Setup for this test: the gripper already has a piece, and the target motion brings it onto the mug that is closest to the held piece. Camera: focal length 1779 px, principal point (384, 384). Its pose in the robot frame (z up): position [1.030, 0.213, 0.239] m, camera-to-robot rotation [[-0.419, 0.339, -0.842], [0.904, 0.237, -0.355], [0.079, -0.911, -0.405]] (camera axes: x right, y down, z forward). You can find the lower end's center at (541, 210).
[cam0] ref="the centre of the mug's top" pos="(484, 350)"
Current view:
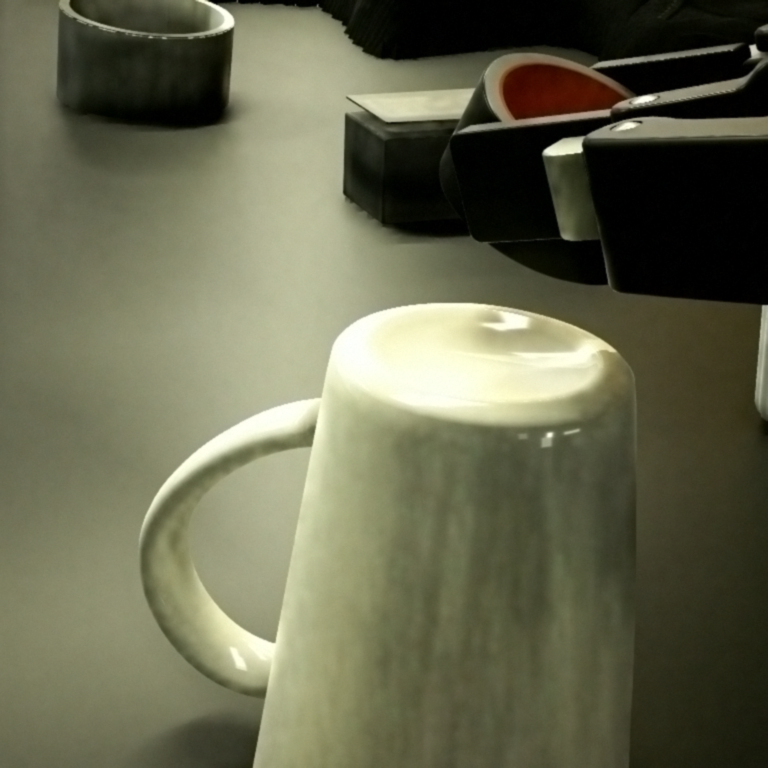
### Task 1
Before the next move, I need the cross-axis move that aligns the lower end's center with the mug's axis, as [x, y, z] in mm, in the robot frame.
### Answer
[28.6, 1.1, 0.0]

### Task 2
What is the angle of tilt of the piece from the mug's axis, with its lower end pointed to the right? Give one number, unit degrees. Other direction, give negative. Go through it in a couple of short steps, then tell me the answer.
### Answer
Lower end at (541, 210)
10 mm back along its center line: (563, 172)
If it were straight, that would be at (547, 163)
The difference has a component of 16.9 px to the right
At about 4.96 px/mm, that's 16.9 / 4.96 = 3.4 mm
Its tail end leans asin(3.4 / 10) = 20° that way, so its lower end points to the left
Answer: -20

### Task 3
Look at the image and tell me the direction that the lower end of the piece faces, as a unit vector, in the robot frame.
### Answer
[-0.10, -0.40, -0.91]

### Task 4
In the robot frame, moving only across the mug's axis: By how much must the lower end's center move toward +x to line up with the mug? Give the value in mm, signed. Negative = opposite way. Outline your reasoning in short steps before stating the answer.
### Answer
Move to the right ≈ -8.1 mm, along [-0.32, 0.95, 0.00]
Move away from the viewer ≈ -27.5 mm, along [-0.95, -0.32, 0.00]
x: -8.1 × -0.32 + -27.5 × -0.95 = 28.7 mm
Answer: 28.7

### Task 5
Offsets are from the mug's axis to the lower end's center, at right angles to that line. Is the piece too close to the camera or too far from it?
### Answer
Too far

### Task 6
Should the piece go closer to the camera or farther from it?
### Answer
Closer

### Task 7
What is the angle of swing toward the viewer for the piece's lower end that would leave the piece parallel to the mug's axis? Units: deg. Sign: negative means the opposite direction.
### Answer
14

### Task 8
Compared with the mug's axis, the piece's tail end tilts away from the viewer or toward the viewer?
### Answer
toward
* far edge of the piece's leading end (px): (555, 156)
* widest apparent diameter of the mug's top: 273 px
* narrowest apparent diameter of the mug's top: 105 px
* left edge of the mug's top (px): (346, 334)
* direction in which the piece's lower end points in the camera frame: [-0.39, 0.70, 0.60]
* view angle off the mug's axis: 67 deg
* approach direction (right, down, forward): [-0.08, 0.91, 0.41]
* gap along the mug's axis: 21.0 mm
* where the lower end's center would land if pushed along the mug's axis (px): (529, 305)
